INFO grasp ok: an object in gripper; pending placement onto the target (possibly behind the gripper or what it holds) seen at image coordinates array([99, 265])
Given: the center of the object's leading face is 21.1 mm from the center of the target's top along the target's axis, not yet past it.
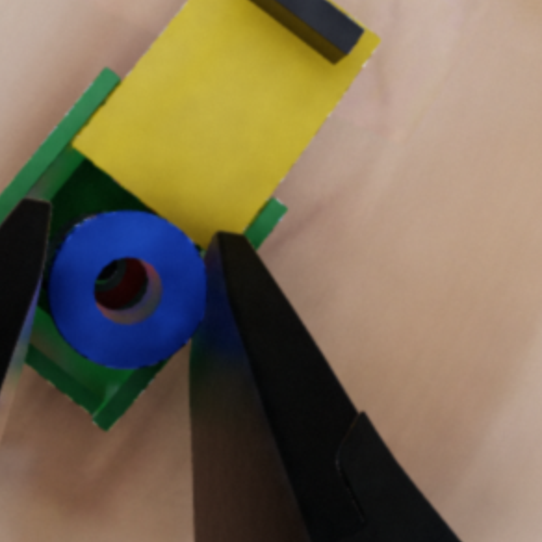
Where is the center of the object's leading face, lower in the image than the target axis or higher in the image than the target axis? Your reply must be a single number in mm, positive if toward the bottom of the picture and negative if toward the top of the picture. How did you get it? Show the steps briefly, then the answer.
Leading end at [118, 281], target at [99, 265]
Gap along the axis ≈ 21.1 mm
Pushed straight on, it lands at [119, 270]
Its miss has a component of 4.9 px toward the bottom of the picture
Scale that way ≈ 5.81 px/mm
Offset = 4.9 / 5.81 = 0.8 mm
=> 0.8
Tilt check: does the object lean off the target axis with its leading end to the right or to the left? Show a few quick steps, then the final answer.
Leading end at [118, 281]
10 mm back along its center line: [125, 288]
If it were straight, that would be at [117, 287]
The difference has a component of 8.0 px to the right
At about 7.85 px/mm, that's 8.0 / 7.85 = 1.0 mm
Its tail end leans asin(1.0 / 10) = 6° that way, so its leading end points to the left
=> Left
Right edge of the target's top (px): [155, 265]
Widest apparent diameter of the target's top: 113 px
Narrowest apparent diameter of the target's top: 108 px
